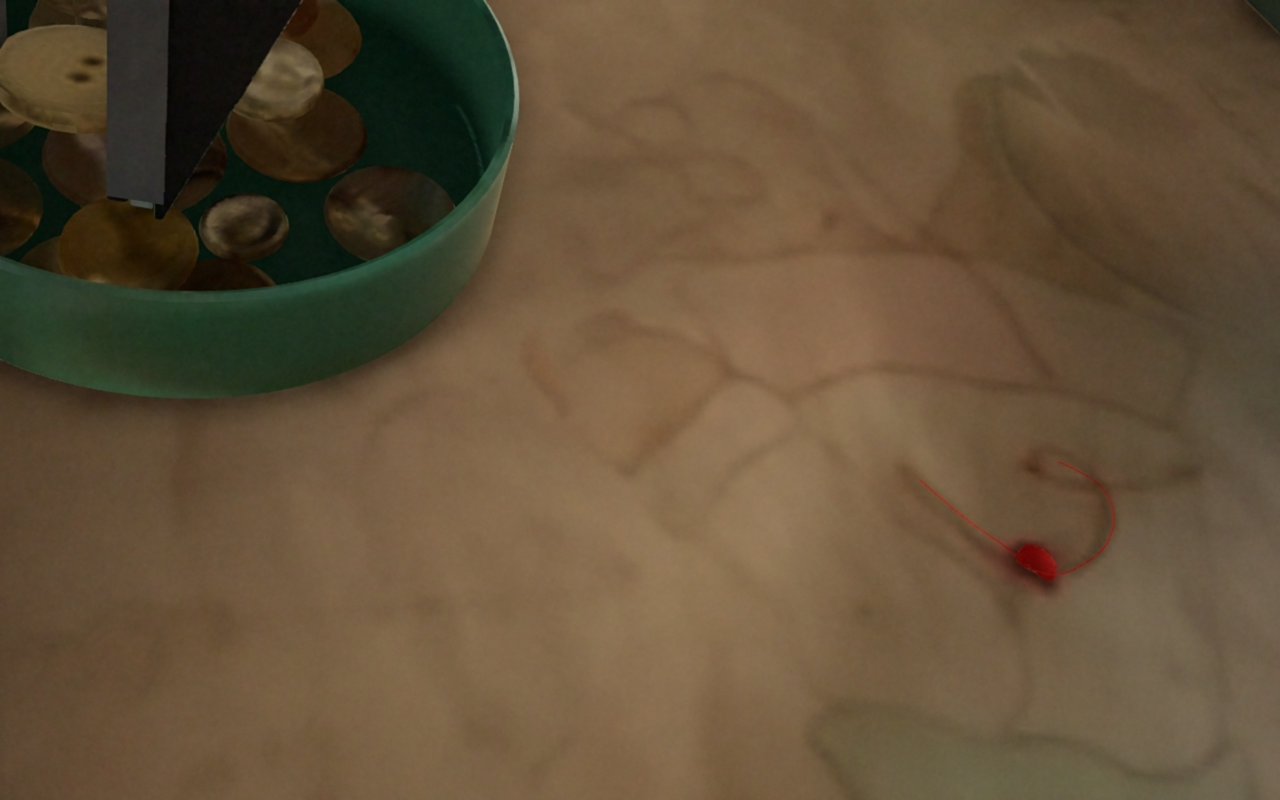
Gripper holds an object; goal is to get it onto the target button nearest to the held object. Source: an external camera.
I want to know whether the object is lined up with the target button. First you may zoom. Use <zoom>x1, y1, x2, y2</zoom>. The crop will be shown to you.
<zoom>0, 0, 400, 400</zoom>
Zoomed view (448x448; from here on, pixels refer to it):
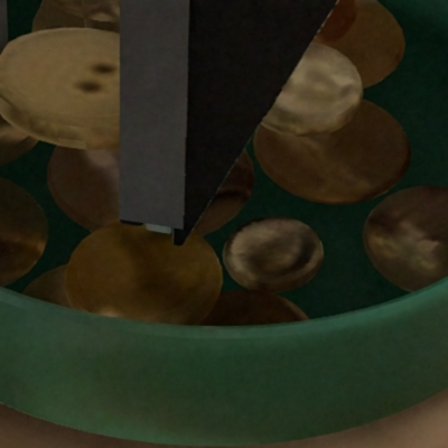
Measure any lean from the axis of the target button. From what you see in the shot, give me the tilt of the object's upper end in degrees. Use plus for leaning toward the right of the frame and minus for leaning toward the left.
2°
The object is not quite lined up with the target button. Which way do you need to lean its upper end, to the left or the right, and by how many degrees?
To the left, 2°
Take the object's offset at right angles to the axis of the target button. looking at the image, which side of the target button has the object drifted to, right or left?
left
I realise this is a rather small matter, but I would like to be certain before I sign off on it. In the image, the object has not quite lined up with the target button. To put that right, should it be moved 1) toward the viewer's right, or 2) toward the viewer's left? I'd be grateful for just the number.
1
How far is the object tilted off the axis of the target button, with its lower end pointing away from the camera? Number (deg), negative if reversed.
-6
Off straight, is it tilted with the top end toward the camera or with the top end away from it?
Top away
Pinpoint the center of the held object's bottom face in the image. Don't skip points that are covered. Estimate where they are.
x=89, y=103
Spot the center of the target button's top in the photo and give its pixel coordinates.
x=151, y=166
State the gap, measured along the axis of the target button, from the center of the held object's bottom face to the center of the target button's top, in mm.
9.9 mm
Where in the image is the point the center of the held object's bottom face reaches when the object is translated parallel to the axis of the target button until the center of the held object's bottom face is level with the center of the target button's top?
x=98, y=170
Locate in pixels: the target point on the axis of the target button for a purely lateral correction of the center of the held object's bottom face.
x=145, y=100
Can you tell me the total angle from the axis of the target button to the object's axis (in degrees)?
6 deg
